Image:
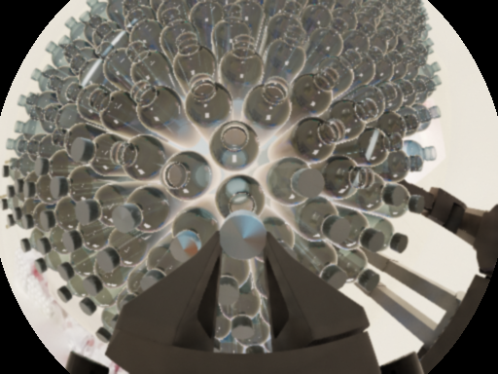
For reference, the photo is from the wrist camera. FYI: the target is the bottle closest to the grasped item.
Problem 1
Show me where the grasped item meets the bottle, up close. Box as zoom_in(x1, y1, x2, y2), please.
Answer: zoom_in(170, 160, 270, 260)
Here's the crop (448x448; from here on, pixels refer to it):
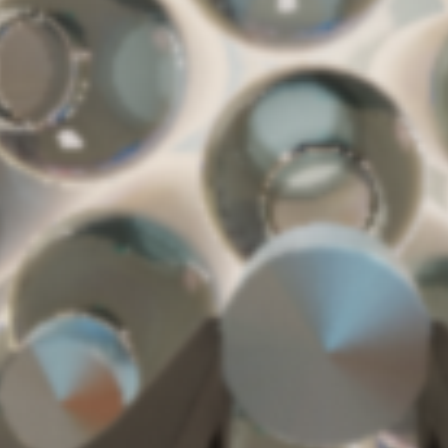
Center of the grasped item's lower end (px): (325, 315)
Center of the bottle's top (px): (324, 215)
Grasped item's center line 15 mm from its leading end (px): (325, 347)
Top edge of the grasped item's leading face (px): (324, 223)
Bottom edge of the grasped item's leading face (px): (326, 402)
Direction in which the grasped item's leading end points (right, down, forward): [-0.03, -0.04, 1.00]
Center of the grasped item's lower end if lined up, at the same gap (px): (340, 265)
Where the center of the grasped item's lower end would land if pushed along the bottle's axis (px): (313, 254)
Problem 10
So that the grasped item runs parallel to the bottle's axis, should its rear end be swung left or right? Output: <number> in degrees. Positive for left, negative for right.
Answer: -3
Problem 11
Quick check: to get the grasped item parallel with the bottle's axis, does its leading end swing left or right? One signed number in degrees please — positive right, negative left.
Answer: -3
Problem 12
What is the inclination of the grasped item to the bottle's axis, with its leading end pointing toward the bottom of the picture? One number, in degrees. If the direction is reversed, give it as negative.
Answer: +1
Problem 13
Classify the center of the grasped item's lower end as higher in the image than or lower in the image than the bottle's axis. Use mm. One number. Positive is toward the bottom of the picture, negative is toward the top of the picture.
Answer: +7.8
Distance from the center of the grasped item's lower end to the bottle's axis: 8.1 mm
